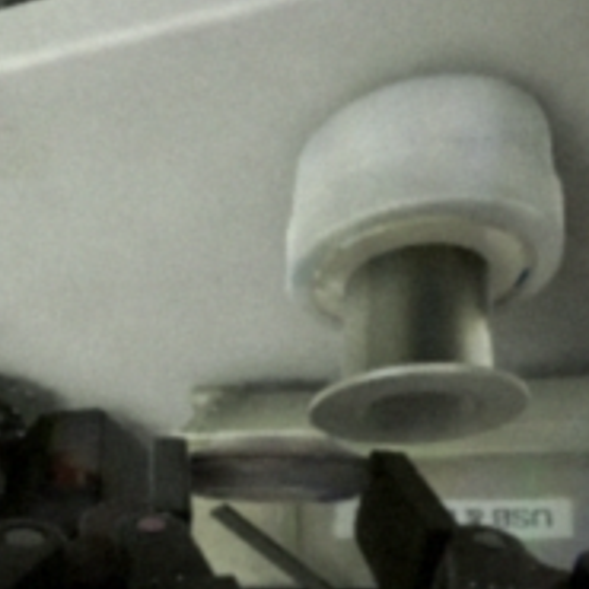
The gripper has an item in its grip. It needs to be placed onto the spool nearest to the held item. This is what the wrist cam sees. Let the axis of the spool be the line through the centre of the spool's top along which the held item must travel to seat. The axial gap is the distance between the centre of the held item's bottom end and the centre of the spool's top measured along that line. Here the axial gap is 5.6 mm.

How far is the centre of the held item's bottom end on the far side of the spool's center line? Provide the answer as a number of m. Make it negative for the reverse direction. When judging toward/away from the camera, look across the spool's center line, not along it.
0.0034
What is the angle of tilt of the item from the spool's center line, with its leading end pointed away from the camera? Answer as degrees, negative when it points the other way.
-9
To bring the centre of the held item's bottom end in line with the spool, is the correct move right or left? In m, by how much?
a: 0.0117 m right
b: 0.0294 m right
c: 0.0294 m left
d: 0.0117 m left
b
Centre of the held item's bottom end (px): (274, 445)
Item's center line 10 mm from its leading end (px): (273, 490)
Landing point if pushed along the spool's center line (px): (275, 421)
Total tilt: 9°
